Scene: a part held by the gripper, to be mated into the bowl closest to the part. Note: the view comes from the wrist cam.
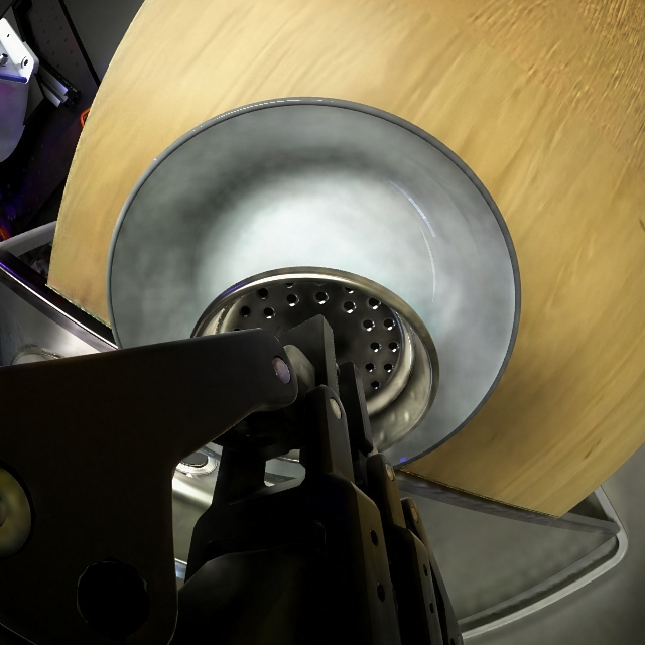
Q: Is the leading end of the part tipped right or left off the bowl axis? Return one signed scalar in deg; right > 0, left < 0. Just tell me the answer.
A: -1
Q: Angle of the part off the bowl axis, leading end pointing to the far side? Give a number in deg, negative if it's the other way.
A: -5
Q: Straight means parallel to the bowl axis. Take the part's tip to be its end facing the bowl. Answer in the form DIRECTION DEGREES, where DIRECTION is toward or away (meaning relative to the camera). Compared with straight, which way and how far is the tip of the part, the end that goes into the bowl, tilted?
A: toward 5
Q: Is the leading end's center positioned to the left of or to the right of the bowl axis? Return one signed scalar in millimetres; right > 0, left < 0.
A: +4.4
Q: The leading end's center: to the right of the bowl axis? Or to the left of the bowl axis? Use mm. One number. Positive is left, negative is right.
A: -4.4
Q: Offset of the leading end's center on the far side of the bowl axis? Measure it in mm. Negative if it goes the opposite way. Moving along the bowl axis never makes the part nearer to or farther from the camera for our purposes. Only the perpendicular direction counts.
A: -1.6
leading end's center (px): (314, 349)
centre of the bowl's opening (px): (303, 344)
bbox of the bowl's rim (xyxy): [110, 105, 515, 480]
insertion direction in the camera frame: [0.04, -0.45, 0.89]
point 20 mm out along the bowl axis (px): (298, 374)
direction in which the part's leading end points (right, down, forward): [0.04, -0.53, 0.85]
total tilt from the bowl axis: 5°
